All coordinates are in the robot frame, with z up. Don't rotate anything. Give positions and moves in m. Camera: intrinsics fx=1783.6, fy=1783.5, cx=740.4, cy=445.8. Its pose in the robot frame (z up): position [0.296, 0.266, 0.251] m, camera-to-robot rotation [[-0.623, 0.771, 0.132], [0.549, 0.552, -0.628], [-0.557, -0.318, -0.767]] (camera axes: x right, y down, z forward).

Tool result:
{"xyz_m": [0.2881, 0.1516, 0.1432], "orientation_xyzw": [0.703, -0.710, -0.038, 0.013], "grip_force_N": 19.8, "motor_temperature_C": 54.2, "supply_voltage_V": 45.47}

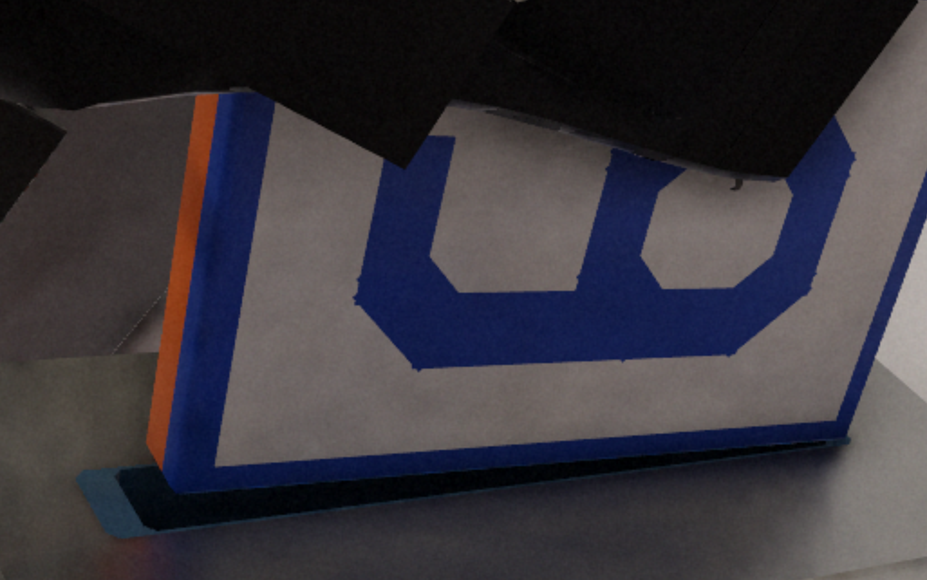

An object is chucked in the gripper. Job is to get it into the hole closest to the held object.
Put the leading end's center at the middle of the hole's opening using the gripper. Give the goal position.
[0.2897, 0.1526, 0.1454]
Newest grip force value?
19.8 N
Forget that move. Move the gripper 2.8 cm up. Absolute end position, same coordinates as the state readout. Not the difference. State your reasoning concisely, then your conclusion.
Now at [0.2881, 0.1516, 0.1432]
Move by [0.0000, 0.0000, 0.0280]
x: 0.2881 + 0.0000 = 0.2881
y: 0.1516 + 0.0000 = 0.1516
z: 0.1432 + 0.0280 = 0.1712
Final answer: [0.2881, 0.1516, 0.1712]
